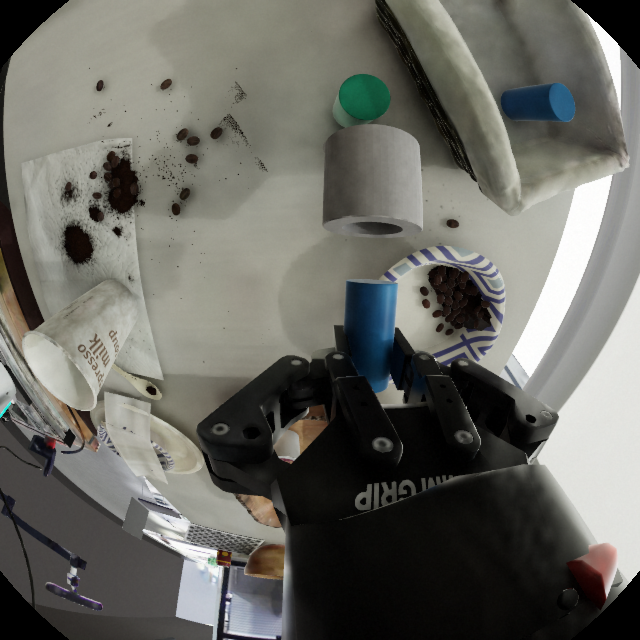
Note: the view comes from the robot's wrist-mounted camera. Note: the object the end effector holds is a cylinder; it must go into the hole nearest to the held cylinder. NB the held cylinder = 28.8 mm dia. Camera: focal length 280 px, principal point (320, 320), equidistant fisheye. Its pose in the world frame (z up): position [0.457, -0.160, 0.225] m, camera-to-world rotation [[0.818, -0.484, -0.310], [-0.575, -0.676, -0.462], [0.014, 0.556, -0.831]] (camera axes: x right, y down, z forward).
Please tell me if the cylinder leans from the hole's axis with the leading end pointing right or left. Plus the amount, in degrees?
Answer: 1° right
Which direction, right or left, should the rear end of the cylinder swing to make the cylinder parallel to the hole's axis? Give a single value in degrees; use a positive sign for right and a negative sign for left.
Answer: 1
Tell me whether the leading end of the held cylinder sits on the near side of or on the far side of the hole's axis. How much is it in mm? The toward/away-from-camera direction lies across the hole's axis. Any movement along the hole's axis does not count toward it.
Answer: Hard to tell from this view: somewhere between 1 mm to the near side and 10 mm to the far side. A closer look or another angle would help.
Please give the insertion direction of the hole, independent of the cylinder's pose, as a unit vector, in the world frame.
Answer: [0.54, 0.71, -0.45]
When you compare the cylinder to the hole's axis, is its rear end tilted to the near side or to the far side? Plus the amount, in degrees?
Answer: 6° to the far side
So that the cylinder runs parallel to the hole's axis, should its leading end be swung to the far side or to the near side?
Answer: Far side
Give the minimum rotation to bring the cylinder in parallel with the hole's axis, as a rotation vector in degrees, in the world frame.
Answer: [-5, 4, 0]
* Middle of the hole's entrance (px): (372, 228)
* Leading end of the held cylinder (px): (372, 281)
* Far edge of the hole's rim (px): (372, 234)
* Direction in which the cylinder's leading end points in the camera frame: [0.03, -0.97, -0.23]
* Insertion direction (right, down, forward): [0.03, -0.99, -0.12]
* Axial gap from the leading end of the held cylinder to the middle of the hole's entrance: 28 mm
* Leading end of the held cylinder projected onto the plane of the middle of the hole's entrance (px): (373, 230)
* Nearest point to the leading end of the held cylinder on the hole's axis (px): (371, 281)
